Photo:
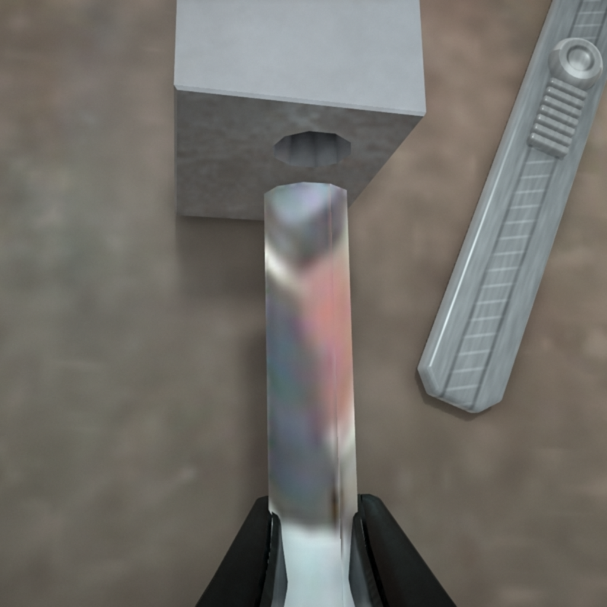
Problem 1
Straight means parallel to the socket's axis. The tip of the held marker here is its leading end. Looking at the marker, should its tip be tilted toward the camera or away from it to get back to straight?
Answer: away
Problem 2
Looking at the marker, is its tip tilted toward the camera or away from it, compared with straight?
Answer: toward
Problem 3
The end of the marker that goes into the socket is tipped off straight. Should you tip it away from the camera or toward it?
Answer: away
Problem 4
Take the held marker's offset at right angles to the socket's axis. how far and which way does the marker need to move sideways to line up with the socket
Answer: 1.2 mm right
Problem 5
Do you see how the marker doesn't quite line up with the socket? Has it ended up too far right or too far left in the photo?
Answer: It's ended up too far left.
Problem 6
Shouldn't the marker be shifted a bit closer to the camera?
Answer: No
